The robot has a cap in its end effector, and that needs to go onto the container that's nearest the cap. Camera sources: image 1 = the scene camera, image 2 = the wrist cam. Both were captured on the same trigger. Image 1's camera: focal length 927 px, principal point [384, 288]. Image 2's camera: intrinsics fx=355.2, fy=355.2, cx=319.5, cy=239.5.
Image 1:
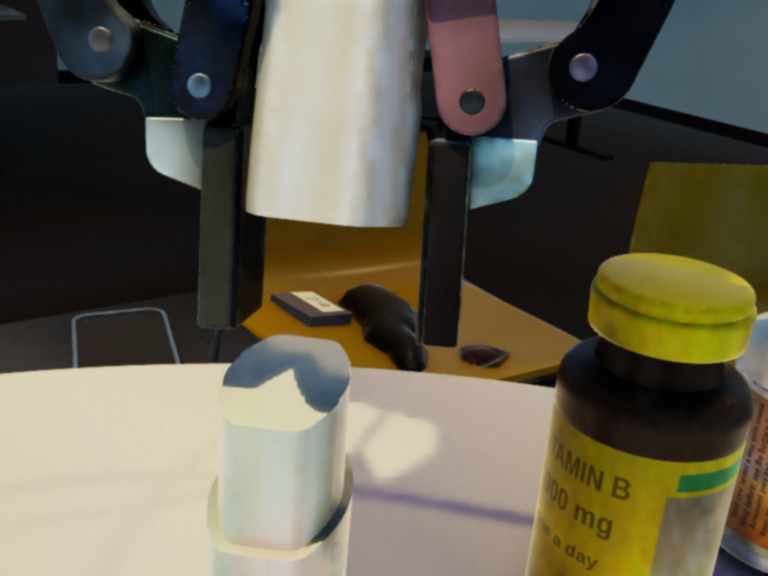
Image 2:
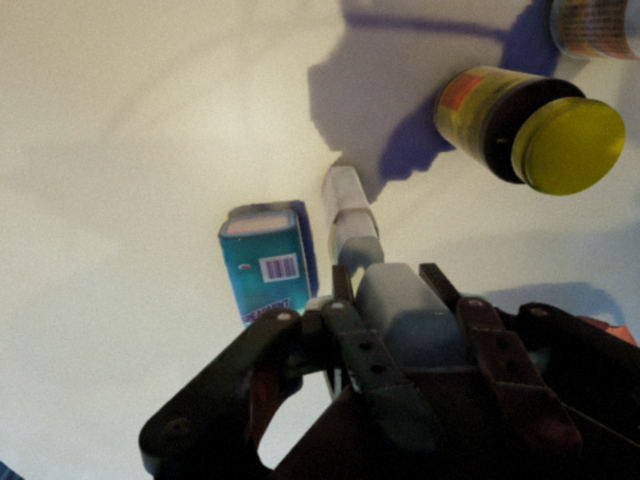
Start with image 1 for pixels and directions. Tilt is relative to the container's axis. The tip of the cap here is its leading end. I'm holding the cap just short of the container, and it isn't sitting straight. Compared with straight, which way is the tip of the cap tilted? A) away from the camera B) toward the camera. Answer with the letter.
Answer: B

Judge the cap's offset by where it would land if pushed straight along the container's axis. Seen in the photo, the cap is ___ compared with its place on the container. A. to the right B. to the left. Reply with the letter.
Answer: A

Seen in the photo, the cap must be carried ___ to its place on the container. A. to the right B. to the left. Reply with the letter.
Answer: B

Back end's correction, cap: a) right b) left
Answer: b
